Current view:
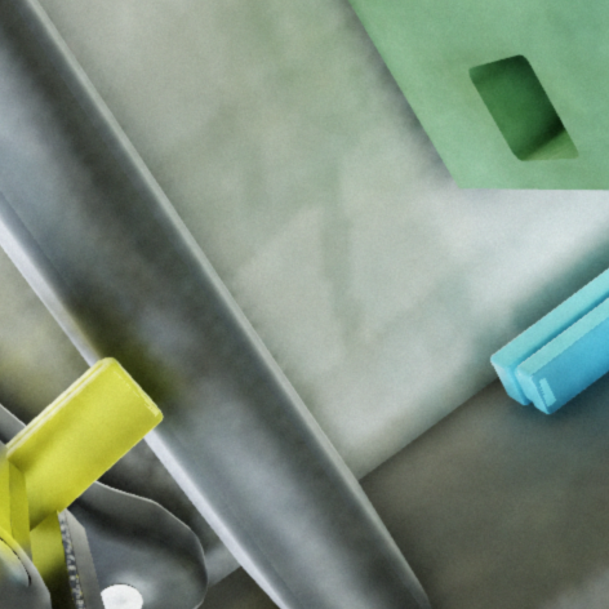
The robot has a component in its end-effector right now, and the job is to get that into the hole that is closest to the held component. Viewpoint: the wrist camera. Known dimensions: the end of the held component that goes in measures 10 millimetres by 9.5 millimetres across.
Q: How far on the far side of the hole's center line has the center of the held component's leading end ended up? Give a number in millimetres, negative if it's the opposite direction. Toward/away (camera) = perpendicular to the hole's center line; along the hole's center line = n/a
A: -0.3
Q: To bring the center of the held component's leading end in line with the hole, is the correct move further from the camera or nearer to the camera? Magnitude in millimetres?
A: Further, 0.3 mm
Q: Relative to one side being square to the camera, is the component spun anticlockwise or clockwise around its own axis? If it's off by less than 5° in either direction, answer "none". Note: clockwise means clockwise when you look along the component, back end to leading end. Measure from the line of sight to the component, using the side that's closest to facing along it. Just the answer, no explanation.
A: Clockwise
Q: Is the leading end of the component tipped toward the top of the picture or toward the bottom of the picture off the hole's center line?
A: Up
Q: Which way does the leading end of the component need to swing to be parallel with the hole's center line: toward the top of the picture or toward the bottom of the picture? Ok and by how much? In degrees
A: Down, 7°
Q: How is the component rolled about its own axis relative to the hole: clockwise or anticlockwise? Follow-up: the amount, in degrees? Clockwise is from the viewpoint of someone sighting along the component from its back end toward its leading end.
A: Anticlockwise, 4°
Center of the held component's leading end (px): (136, 382)
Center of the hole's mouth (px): (520, 111)
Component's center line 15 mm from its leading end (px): (46, 464)
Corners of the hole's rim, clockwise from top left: (465, 69), (524, 53), (582, 158), (517, 161)
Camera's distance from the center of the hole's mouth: 12.6 cm
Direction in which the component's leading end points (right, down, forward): [0.74, -0.67, 0.04]
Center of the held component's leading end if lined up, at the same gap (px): (136, 382)
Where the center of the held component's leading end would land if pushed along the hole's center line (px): (521, 111)
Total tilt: 7°
